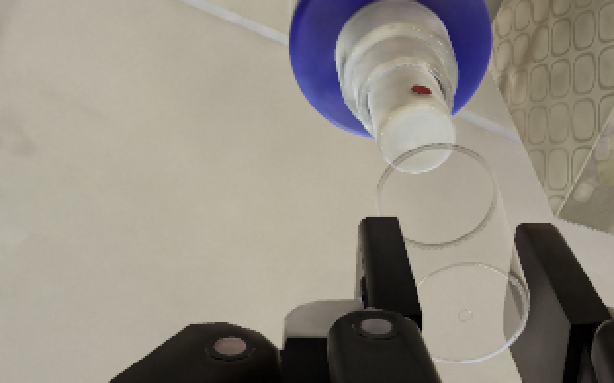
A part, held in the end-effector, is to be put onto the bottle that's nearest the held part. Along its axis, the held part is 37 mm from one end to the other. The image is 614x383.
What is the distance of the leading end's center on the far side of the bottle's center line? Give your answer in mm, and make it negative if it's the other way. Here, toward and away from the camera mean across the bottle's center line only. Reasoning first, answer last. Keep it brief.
Leading end at (436, 196), bottle at (417, 139)
Gap along the axis ≈ 17.9 mm
Pushed straight on, it lands at (424, 154)
Its miss has a component of 16.5 px away from the camera
Scale that way ≈ 4.38 px/mm
Offset = 16.5 / 4.38 = 3.8 mm
So: 3.8

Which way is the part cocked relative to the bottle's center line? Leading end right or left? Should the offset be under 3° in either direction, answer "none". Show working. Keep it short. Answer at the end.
Leading end at (436, 196)
30 mm back along its center line: (458, 290)
If it were straight, that would be at (461, 285)
The difference has a component of 3.6 px left
At about 6.16 px/mm, that's 3.6 / 6.16 = 0.6 mm
Its back end leans asin(0.6 / 30) = 1° that way, so its leading end points right
So: none

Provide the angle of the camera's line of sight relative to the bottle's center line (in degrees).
26°

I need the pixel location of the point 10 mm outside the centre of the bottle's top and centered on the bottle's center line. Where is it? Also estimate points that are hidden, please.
(423, 162)

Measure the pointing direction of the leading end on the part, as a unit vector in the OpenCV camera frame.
[-0.02, -0.53, 0.85]
